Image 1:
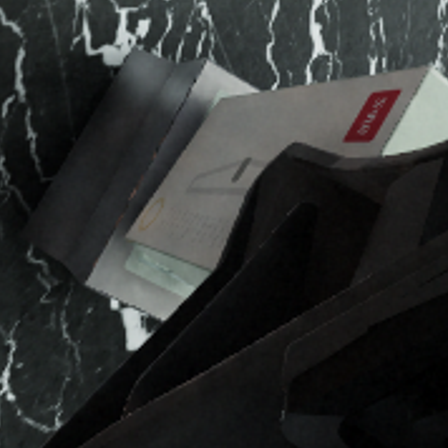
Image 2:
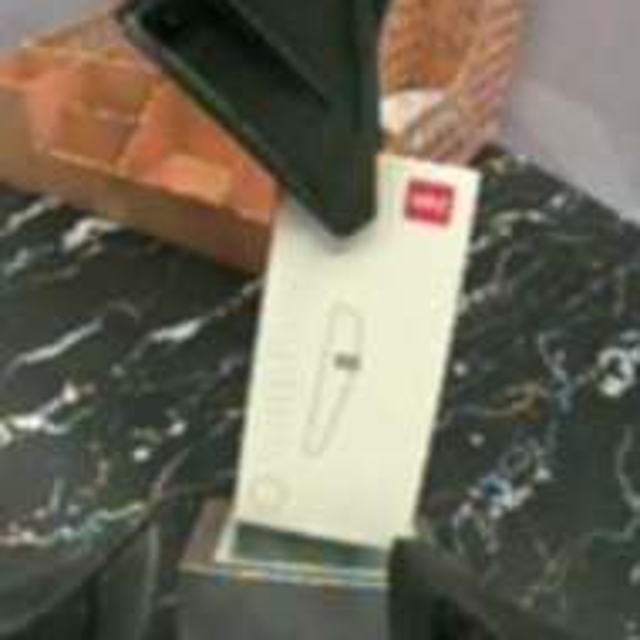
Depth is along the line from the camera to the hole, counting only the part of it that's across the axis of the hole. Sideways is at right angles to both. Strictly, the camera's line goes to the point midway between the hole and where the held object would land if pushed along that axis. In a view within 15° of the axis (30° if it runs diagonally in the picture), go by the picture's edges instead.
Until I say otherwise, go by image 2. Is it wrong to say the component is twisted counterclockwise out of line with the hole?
Yes
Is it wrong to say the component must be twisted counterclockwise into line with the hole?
No
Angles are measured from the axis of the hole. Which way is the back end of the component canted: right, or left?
It's canted right.
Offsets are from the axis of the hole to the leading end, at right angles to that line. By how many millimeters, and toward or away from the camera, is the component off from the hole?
7.2 mm away from the camera.
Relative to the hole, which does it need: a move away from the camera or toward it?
toward
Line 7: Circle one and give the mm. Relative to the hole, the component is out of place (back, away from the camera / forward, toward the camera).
Back, away from the camera, 7.2 mm
